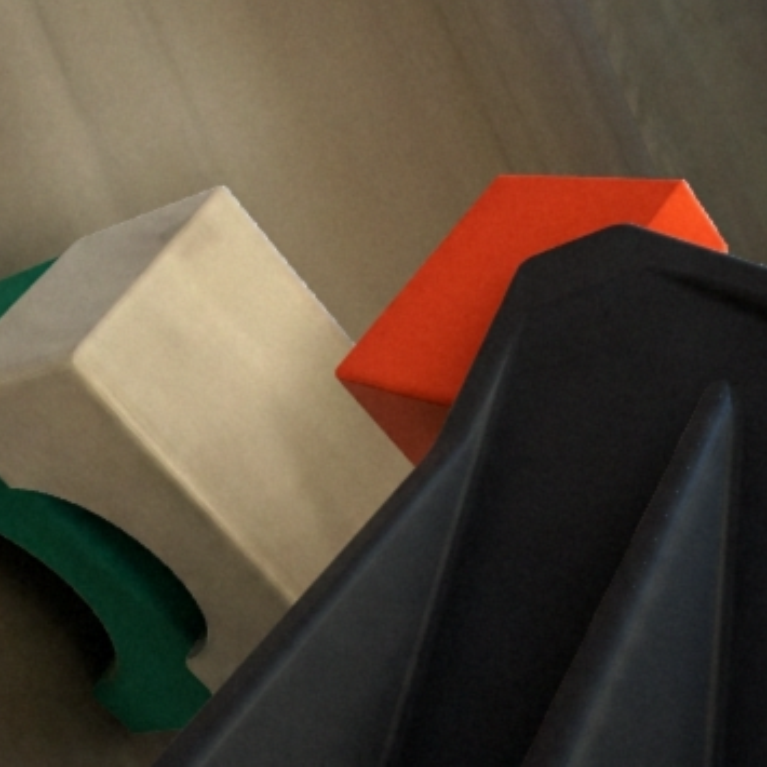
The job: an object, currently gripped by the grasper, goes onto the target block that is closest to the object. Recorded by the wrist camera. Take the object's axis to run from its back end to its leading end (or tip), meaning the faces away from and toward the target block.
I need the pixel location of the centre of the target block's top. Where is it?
[324, 454]
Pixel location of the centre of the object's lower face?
[564, 449]
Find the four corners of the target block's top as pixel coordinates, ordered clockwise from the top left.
[225, 174], [512, 529], [424, 740], [70, 355]
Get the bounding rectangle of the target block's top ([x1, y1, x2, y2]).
[70, 174, 512, 740]
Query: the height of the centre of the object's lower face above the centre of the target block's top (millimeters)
22.9
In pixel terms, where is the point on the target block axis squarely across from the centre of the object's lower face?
[476, 419]
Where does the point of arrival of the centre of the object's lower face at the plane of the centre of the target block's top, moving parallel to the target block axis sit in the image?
[416, 480]
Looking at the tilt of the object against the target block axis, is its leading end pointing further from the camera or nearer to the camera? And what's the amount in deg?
14° further
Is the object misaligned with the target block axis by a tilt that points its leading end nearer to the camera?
No
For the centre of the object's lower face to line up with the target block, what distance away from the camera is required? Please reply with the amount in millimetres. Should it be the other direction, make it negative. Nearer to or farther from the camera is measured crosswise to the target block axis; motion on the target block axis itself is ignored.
-14.5
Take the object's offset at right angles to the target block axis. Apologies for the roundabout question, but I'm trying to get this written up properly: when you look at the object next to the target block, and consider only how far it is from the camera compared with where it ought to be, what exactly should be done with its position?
Move it closer to the camera
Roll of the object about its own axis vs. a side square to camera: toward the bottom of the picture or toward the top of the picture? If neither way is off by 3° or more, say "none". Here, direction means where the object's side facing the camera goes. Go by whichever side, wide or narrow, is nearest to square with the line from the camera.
Up
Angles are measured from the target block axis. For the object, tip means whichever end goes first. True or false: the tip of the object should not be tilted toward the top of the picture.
True
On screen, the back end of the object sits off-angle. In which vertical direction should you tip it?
Up
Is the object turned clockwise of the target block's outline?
No.
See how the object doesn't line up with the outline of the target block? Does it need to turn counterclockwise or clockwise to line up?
clockwise
